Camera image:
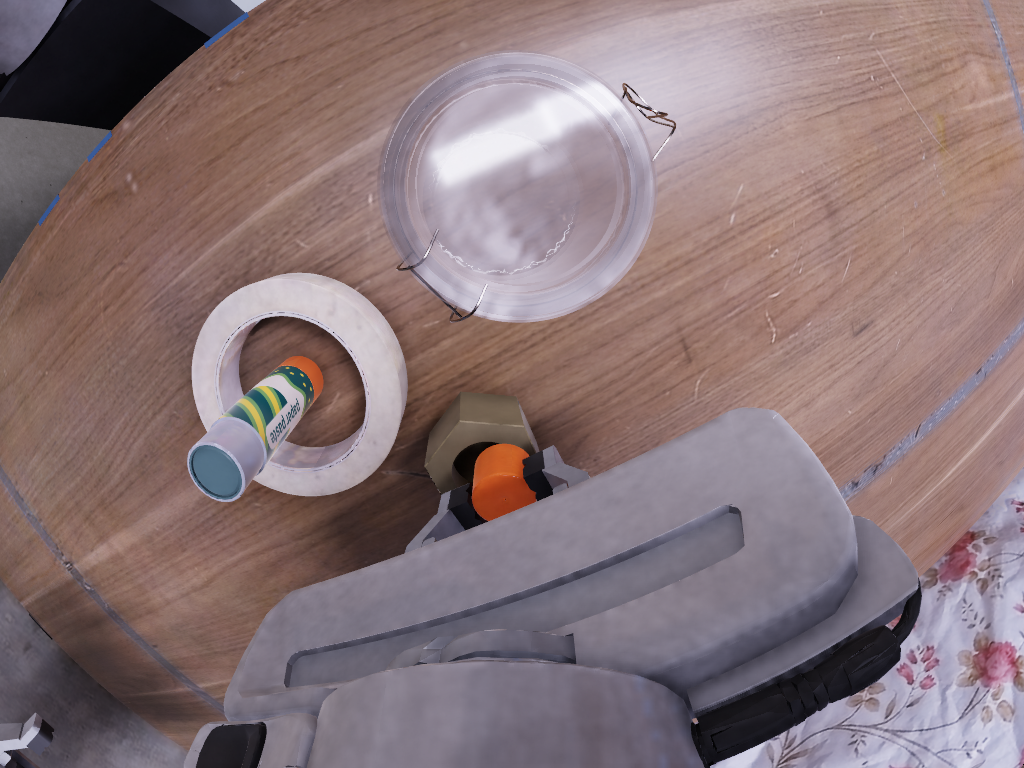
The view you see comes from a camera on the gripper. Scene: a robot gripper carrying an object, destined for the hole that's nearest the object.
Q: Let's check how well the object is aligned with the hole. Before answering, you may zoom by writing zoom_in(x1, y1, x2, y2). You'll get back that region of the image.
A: zoom_in(420, 360, 600, 540)
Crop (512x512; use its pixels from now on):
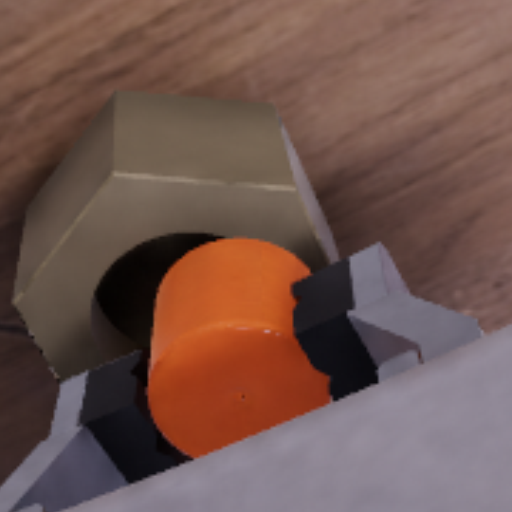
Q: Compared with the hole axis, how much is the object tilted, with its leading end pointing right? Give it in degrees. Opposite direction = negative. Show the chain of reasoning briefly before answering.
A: Leading end at (239, 310)
20 mm back along its center line: (239, 383)
If it were straight, that would be at (249, 380)
The difference has a component of 10.7 px left
At about 6.89 px/mm, that's 10.7 / 6.89 = 1.6 mm
Its tail end leans asin(1.6 / 20) = 5° that way, so its leading end points right
Answer: 5
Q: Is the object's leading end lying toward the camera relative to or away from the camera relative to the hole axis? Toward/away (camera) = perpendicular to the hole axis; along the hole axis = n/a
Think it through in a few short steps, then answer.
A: Leading end at (239, 310), hole at (188, 319)
Gap along the axis ≈ 6.8 mm
Pushed straight in, it lands at (236, 289)
Its miss has a component of 24.0 px toward the camera
Scale that way ≈ 5.23 px/mm
Offset = 24.0 / 5.23 = 4.6 mm
Answer: Toward
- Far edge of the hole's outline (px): (198, 398)
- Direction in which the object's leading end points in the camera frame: [-0.02, -0.37, 0.93]
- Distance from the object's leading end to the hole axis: 9.5 mm
